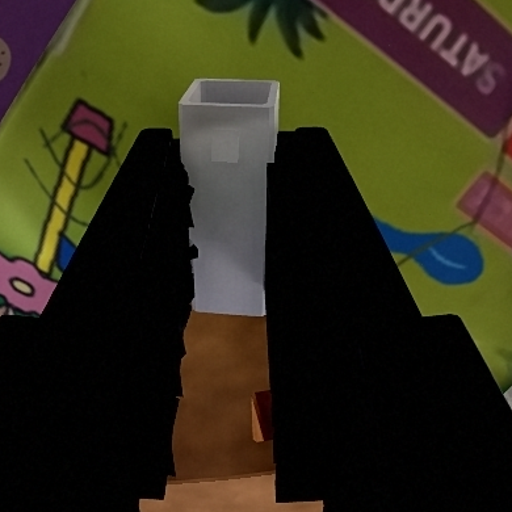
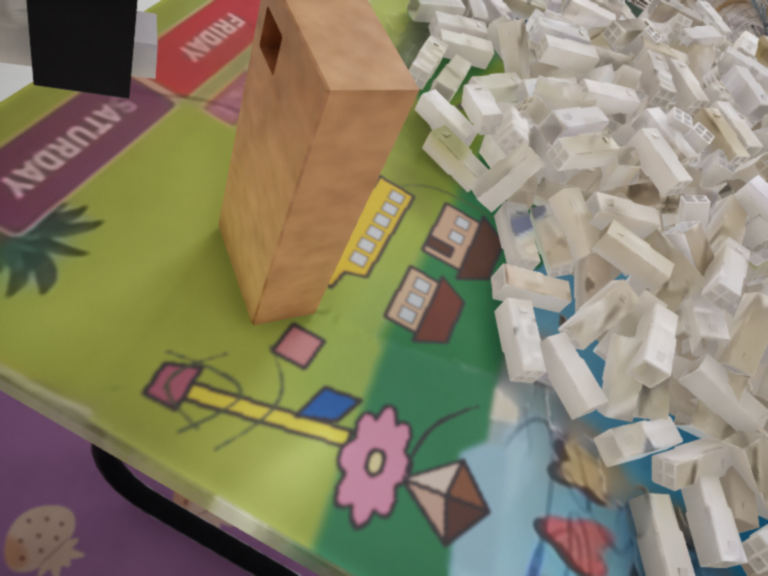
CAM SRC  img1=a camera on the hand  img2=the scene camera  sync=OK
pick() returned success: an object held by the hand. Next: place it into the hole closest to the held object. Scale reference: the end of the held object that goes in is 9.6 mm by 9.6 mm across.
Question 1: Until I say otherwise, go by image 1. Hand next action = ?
Tilt the object's back end 11° left, pivoting on its leading end. Twist it 8° counterclockwise, as seen from its back end. Shift the object 0.32 cm right. Then slide it straight in.
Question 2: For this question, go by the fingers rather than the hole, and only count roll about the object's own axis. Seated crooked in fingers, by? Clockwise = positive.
+7°
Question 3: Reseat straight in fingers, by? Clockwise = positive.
-7°
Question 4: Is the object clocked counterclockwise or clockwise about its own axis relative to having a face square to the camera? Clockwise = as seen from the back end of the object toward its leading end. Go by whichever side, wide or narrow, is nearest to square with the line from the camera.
Clockwise
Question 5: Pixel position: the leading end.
(233, 292)
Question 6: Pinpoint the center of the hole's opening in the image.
(286, 411)
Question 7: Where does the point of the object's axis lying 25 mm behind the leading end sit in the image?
(231, 100)
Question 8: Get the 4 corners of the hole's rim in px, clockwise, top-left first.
(251, 392), (317, 382), (325, 431), (253, 442)
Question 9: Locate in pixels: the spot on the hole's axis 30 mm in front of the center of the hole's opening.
(250, 248)
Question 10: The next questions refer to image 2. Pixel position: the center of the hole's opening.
(270, 41)
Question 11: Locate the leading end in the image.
(155, 46)
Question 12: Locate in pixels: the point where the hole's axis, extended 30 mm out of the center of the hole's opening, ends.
(120, 36)
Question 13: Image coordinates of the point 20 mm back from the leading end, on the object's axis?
(37, 29)
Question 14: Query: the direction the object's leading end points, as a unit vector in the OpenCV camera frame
[0.92, 0.00, 0.39]
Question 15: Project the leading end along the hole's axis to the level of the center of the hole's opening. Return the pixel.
(275, 49)
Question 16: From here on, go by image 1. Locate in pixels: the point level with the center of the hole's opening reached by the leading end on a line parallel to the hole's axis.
(265, 416)
